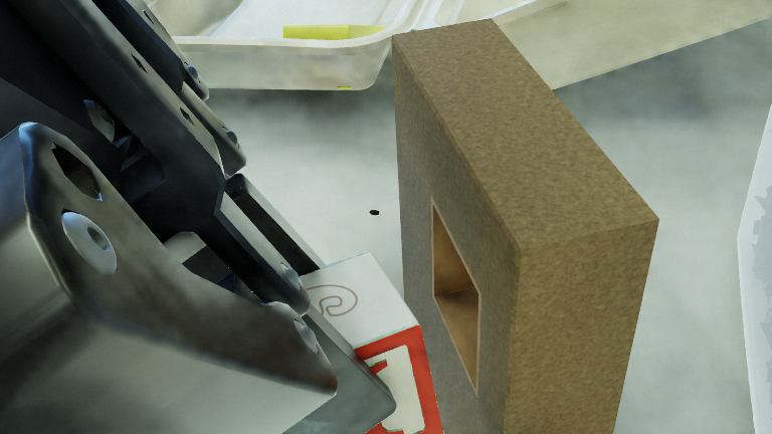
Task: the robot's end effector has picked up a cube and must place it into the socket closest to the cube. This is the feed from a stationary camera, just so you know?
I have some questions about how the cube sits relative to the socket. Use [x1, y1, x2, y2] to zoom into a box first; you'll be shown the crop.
[320, 94, 660, 434]
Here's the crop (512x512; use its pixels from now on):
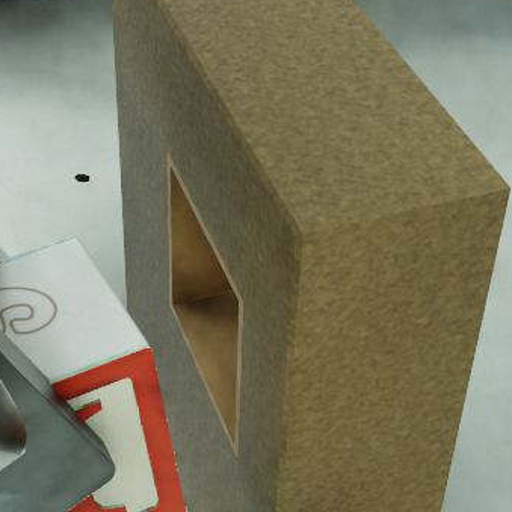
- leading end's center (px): (130, 368)
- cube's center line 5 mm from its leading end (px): (97, 381)
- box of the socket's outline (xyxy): [170, 164, 239, 445]
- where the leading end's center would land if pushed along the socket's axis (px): (236, 343)
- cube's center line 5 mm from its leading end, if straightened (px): (96, 377)
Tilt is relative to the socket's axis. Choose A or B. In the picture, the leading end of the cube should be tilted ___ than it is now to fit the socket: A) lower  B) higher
A
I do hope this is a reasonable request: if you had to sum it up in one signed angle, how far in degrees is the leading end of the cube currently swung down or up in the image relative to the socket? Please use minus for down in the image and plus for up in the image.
+7.5°
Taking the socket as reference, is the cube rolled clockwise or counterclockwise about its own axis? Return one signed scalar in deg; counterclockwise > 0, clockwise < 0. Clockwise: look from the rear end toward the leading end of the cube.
10.4
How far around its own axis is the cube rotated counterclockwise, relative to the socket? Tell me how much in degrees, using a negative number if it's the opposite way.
10.4
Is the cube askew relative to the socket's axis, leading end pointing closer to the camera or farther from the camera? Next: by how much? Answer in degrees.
0.7 deg farther
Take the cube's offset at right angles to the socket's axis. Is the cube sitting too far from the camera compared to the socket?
No
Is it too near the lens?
Yes
